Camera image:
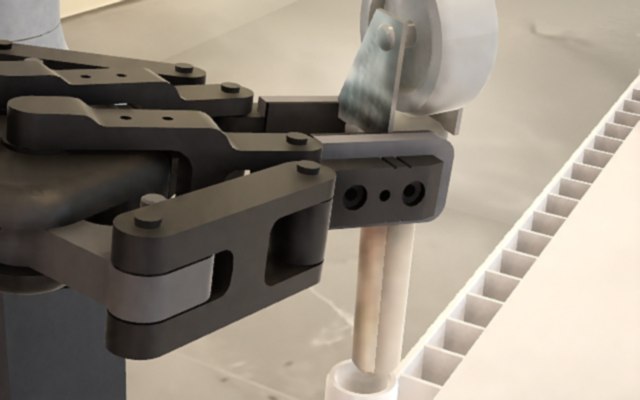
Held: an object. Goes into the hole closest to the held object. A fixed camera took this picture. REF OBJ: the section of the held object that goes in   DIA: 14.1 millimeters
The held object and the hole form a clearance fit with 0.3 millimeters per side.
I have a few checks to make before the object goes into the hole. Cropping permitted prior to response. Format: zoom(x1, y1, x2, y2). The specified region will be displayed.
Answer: zoom(290, 160, 530, 400)
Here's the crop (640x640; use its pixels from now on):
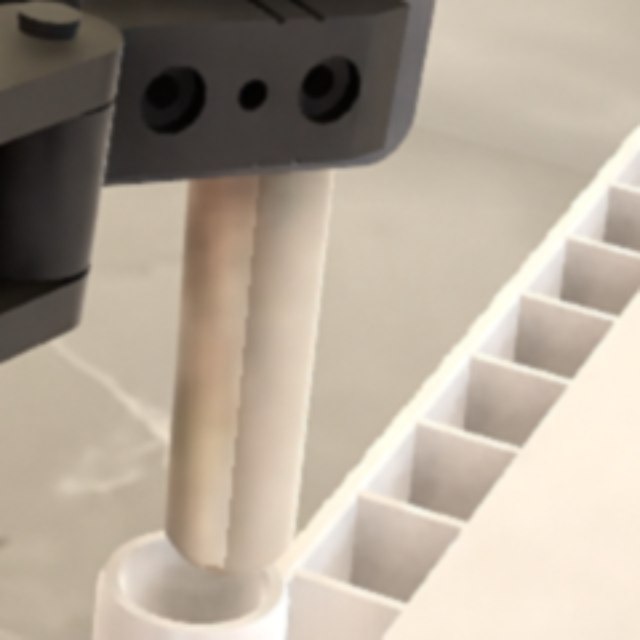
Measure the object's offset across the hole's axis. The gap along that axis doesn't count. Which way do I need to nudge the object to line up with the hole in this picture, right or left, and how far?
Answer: Left, 2.9 mm
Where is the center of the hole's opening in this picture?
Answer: (193, 579)
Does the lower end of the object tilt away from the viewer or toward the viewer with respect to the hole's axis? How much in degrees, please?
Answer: 1° toward
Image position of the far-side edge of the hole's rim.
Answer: (197, 538)
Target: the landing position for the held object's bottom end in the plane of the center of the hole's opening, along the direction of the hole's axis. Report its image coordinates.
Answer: (222, 574)
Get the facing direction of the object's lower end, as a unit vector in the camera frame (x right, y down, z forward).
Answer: [-0.06, 0.90, 0.42]
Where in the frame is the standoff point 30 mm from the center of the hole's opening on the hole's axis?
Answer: (215, 331)
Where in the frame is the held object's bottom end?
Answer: (224, 550)
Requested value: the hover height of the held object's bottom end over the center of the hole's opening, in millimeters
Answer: 3.1
